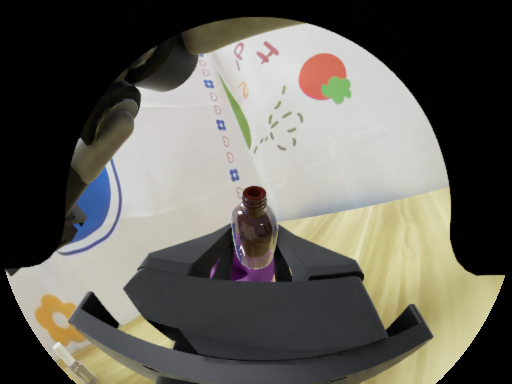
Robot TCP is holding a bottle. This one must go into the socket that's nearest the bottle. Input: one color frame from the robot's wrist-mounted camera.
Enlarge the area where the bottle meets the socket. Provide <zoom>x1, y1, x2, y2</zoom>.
<zoom>170, 150, 340, 320</zoom>
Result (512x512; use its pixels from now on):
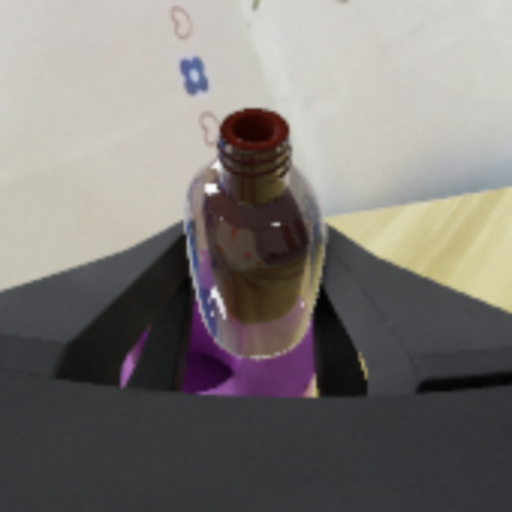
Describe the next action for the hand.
Swing the bottle's rear end 8 degrees to the far side, pivoting on its leading end. Move the bottle 17.3 mm left and 2.1 mm to the far side. Then slide it straight in.
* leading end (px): [253, 304]
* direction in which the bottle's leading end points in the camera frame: [-0.01, 0.79, 0.61]
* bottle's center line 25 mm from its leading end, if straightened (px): [253, 223]
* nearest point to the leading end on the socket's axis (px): [179, 301]
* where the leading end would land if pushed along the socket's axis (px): [252, 338]
